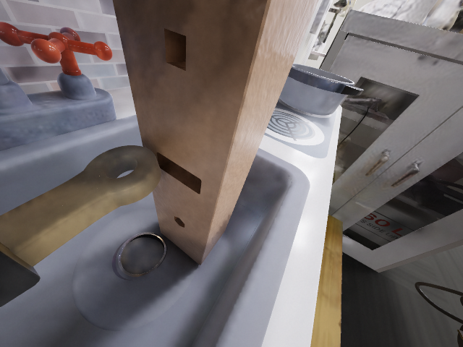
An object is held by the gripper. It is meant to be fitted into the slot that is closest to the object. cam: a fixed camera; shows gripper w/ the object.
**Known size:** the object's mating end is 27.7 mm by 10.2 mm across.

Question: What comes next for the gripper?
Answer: Swing the object's back end 4° up in the image and 7° closer to the camera, pivoting on its leading end. Roll it 4° clockwise, as seen from its back end. Shift the object 13 mm down in the image and 7 mm closer to the camera. Then guide it straight in.
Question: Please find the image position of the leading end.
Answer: (152, 156)
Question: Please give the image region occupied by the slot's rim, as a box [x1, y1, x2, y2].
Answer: [156, 151, 201, 195]
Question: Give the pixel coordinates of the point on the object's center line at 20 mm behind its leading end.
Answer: (112, 181)
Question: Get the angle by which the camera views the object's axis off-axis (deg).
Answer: 71
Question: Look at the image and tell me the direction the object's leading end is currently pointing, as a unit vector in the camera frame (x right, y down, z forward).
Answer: [0.56, -0.59, 0.58]
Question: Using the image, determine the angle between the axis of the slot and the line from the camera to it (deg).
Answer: 61
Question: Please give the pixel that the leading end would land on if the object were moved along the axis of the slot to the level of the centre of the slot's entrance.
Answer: (156, 154)
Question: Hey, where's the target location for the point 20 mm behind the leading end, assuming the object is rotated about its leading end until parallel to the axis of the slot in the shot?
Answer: (110, 177)
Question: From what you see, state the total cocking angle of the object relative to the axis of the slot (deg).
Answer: 8
